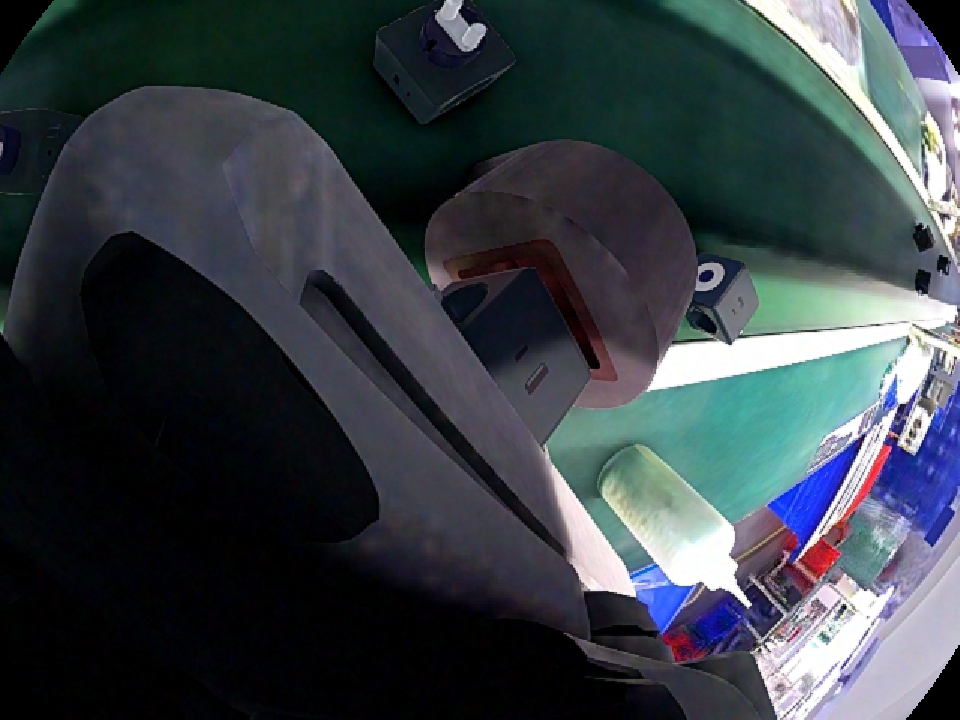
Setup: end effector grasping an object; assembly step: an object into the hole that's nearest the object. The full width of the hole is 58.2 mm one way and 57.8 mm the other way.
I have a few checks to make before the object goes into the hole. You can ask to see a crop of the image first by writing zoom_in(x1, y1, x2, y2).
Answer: zoom_in(370, 170, 610, 410)
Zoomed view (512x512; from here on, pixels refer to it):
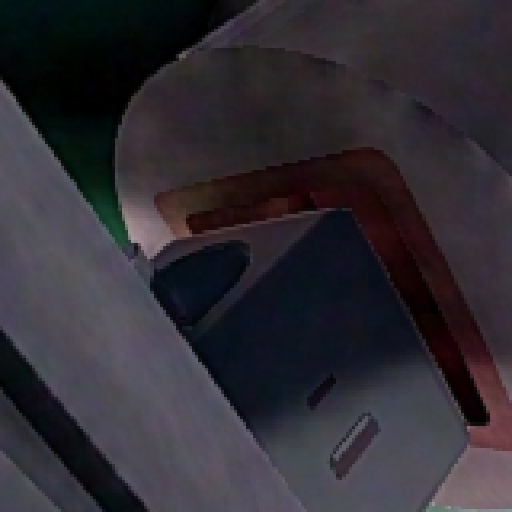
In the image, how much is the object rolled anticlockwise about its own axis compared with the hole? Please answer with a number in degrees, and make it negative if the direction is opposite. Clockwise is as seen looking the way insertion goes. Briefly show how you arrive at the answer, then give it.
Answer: Across its leading end, its midline runs from (256, 220) to (379, 423)
Matched to the hole, that would run from (259, 219) to (376, 422)
So it's rolled about 2° anticlockwise
Answer: 2
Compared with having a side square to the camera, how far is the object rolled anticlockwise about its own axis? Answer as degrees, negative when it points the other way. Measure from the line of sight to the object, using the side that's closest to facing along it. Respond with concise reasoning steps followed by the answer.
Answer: Across its leading end, its midline runs from (256, 220) to (379, 423)
Square to the camera, that would run from (225, 242) to (418, 415)
So it's rolled about 30° clockwise
Answer: -30
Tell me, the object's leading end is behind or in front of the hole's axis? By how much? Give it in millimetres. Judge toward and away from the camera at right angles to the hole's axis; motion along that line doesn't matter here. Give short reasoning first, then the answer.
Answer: Leading end at (322, 328), hole at (332, 315)
Gap along the axis ≈ 2.4 mm
Pushed straight in, it lands at (329, 320)
Its miss has a component of 6.0 px away from the viewer
Scale that way ≈ 2.57 px/mm
Offset = 6.0 / 2.57 = 2.3 mm
Answer: Behind, 2.3 mm
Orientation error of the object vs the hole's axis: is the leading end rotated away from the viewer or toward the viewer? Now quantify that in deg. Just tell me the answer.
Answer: Away, 1°
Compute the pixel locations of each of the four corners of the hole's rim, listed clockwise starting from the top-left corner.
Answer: (179, 216), (374, 183), (496, 428), (303, 405)
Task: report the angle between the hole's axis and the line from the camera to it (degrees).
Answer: 57°
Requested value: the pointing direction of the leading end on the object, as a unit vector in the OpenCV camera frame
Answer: [0.61, -0.67, 0.41]
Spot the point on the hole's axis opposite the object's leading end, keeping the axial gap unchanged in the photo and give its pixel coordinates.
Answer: (326, 323)
